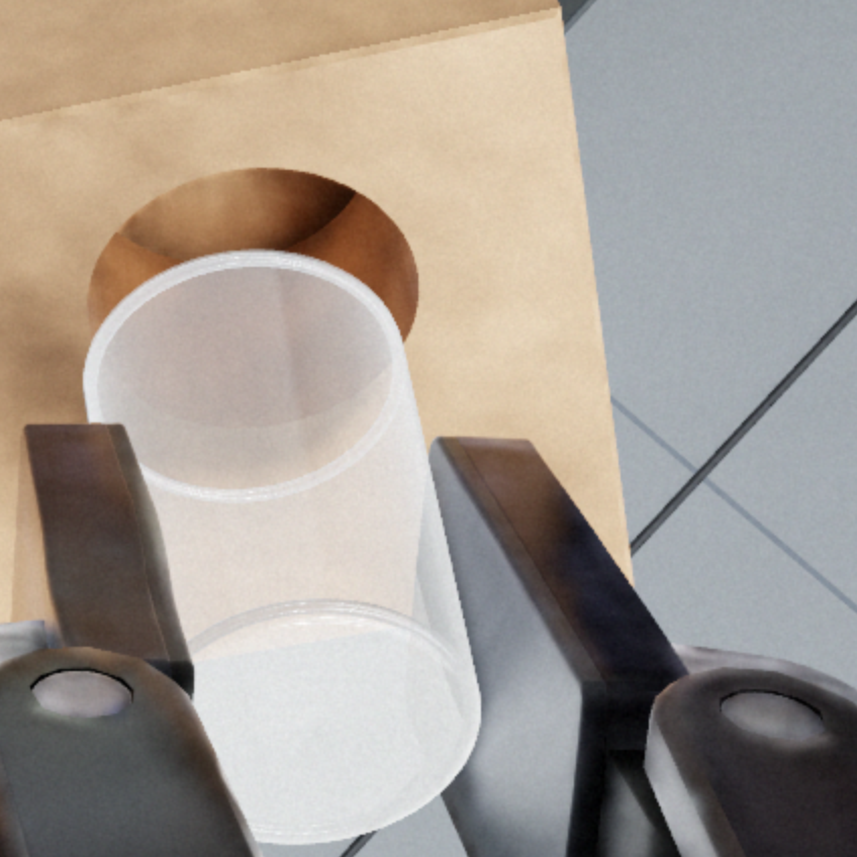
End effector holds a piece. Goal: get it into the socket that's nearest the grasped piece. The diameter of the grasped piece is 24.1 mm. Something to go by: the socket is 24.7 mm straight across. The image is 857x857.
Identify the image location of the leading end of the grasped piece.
x=243, y=377
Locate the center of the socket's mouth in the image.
x=252, y=302
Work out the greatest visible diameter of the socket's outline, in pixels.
333
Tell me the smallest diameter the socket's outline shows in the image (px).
257
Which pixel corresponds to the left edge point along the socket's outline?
x=88, y=328
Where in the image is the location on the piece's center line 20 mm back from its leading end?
x=279, y=570
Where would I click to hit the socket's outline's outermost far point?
x=273, y=425
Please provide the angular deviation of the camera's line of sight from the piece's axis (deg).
41
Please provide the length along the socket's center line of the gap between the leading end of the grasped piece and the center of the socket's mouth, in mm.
2.2
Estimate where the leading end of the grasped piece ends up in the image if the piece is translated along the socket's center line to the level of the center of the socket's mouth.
x=240, y=358
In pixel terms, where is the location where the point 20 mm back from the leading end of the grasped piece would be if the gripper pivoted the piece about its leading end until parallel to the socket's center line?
x=275, y=570
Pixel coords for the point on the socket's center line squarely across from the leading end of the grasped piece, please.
x=255, y=321
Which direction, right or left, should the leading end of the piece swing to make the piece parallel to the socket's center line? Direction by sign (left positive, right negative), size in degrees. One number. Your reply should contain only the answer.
-1
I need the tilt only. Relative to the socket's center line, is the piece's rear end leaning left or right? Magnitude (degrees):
1 deg right
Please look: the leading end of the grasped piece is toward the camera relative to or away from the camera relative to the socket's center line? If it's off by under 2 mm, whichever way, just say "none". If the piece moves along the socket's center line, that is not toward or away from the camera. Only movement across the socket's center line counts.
Away
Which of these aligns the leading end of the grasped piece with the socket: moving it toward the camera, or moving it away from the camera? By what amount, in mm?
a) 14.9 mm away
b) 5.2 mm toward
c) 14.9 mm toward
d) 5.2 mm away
b
